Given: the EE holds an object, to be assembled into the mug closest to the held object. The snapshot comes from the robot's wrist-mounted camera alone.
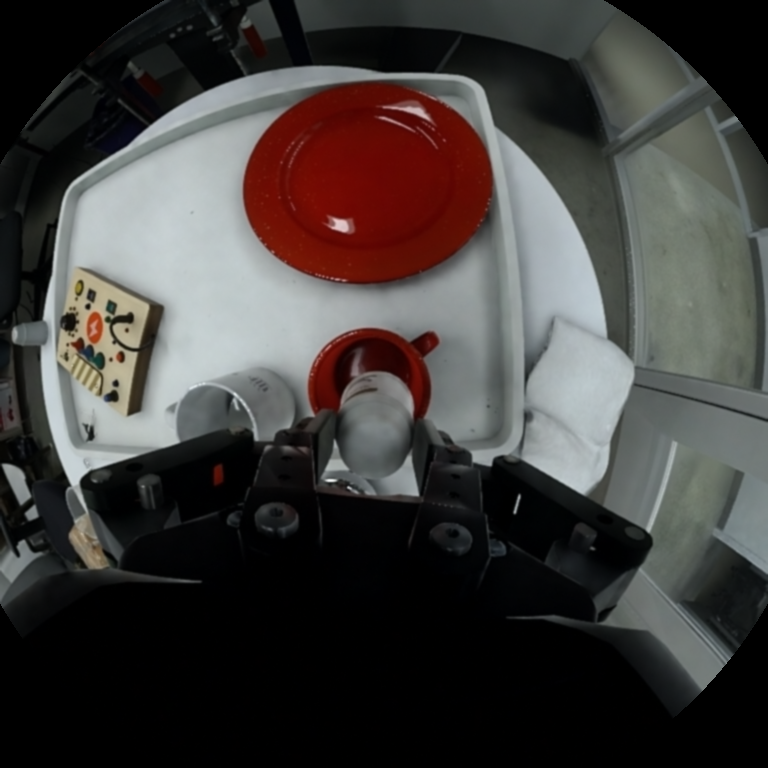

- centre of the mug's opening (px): (368, 391)
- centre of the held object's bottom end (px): (377, 406)
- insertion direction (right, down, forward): [0.00, -0.15, 0.99]
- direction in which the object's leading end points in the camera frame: [0.00, -0.18, 0.98]
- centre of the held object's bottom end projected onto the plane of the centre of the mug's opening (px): (378, 396)
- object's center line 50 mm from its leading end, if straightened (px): (375, 431)
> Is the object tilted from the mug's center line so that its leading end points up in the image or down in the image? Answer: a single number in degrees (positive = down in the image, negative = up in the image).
-2
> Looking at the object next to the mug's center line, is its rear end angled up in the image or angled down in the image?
down
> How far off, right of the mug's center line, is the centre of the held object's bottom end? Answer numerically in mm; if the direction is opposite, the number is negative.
6.7
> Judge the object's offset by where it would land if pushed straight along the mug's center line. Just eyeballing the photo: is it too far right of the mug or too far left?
It's too far right.
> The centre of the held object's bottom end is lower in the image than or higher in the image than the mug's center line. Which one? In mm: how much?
lower, 4.0 mm
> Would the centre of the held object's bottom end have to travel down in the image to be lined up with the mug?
no
